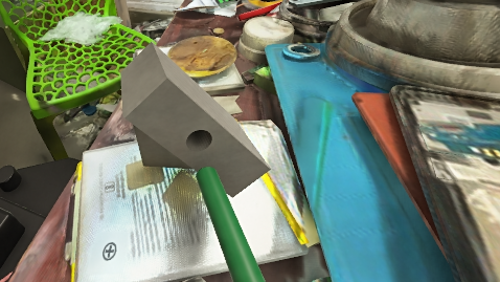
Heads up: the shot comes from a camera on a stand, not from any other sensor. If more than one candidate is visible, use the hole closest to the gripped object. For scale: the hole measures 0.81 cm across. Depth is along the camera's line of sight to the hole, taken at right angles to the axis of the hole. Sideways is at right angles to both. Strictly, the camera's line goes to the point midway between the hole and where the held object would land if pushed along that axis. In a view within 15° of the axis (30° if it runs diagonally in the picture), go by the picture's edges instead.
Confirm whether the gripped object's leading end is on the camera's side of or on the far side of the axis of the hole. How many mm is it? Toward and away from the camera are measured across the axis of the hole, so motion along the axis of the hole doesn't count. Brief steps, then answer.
Leading end at [205, 172], hole at [199, 140]
Gap along the axis ≈ 4.9 mm
Pushed straight in, it lands at [200, 160]
Its miss has a component of 18.8 px away from the camera
Scale that way ≈ 2.44 px/mm
Offset = 18.8 / 2.44 = 7.7 mm
So: 7.7 mm to the far side
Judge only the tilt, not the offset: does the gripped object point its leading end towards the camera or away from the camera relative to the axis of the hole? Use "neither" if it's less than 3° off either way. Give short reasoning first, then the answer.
Leading end at [205, 172]
20 mm back along its center line: [234, 246]
If it were straight, that would be at [233, 240]
The difference has a component of 6.8 px away from the camera
At about 2.6 px/mm, that's 6.8 / 2.6 = 2.6 mm
Its tail end leans asin(2.6 / 20) = 7° that way, so its leading end points towards the camera
So: Towards
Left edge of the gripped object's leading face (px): [195, 176]
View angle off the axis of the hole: 43°
